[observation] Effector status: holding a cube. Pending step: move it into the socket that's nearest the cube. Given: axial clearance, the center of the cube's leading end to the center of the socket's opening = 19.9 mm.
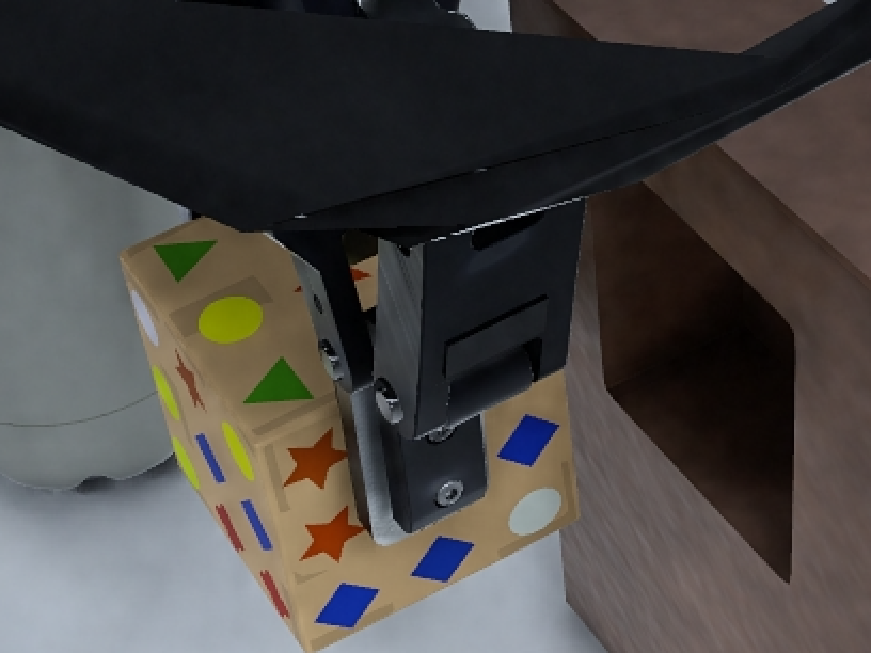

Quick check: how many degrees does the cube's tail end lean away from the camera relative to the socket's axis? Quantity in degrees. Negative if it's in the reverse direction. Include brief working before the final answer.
Leading end at [494, 323]
50 mm back along its center line: [234, 445]
If it were straight, that would be at [233, 438]
The difference has a component of 1.7 px away from the camera
At about 1.23 px/mm, that's 1.7 / 1.23 = 1.4 mm
Its tail end leans asin(1.4 / 50) = 2° that way, so its leading end points towards the camera
Answer: 2
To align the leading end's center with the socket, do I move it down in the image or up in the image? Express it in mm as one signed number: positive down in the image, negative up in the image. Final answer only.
19.1
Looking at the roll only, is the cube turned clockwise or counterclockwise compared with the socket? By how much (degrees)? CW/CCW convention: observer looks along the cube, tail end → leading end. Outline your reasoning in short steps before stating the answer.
Across its leading end, its midline runs from [421, 240] to [574, 414]
Matched to the socket, that would run from [421, 243] to [573, 411]
So it's rolled about 2° clockwise
Answer: Clockwise, 2°
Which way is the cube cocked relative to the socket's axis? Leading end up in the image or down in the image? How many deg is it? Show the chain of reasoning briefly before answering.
Leading end at [494, 323]
50 mm back along its center line: [234, 445]
If it were straight, that would be at [233, 438]
The difference has a component of 7.3 px down in the image
At about 6.02 px/mm, that's 7.3 / 6.02 = 1.2 mm
Its tail end leans asin(1.2 / 50) = 1° that way, so its leading end points up in the image
Answer: Up, 1°
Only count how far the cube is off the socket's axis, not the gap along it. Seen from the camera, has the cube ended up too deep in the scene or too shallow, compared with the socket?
Too deep
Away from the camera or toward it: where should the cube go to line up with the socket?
Toward it
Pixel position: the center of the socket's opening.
[689, 360]
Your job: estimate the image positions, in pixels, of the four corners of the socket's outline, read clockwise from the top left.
[584, 127], [795, 323], [793, 592], [603, 389]
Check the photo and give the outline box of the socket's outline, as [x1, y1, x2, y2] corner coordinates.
[584, 127, 795, 592]
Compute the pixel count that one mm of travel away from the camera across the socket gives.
2.4
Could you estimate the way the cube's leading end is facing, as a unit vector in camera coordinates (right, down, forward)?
[0.87, -0.42, 0.27]
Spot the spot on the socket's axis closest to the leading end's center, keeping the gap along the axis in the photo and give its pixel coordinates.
[586, 407]
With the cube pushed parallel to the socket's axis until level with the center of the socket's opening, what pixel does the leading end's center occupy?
[592, 280]
